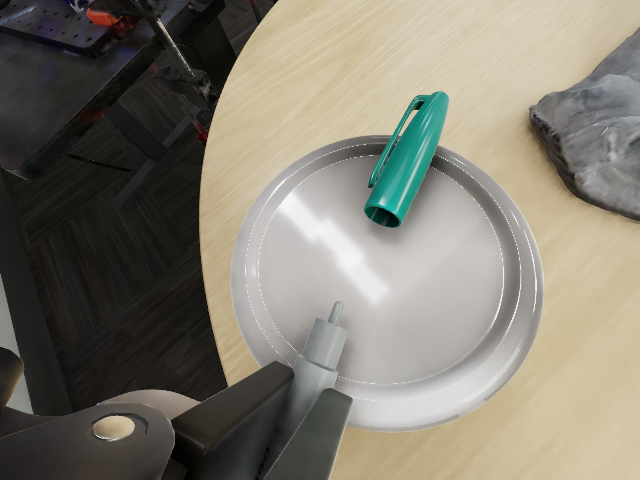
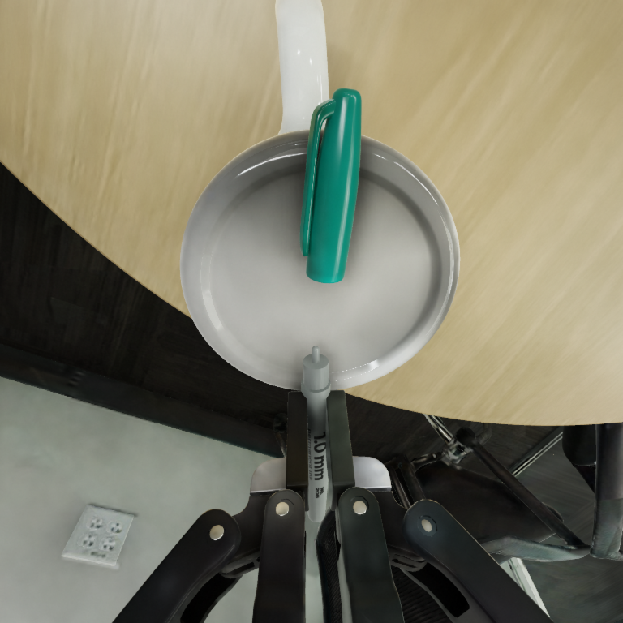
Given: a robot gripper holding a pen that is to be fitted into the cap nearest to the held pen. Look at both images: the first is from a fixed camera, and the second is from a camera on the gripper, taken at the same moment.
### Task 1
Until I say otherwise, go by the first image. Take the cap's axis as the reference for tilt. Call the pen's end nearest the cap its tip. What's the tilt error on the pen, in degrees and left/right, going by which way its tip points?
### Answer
5.7° left

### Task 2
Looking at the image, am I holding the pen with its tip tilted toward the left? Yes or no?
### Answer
Yes

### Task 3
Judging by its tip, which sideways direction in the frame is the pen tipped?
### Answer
Left

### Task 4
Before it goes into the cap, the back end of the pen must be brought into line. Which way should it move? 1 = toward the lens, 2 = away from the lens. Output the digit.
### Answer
2

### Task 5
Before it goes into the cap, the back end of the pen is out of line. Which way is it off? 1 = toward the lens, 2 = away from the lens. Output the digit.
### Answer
1

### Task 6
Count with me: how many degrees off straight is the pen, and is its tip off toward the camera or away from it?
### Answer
2.0 degrees, away from the camera.
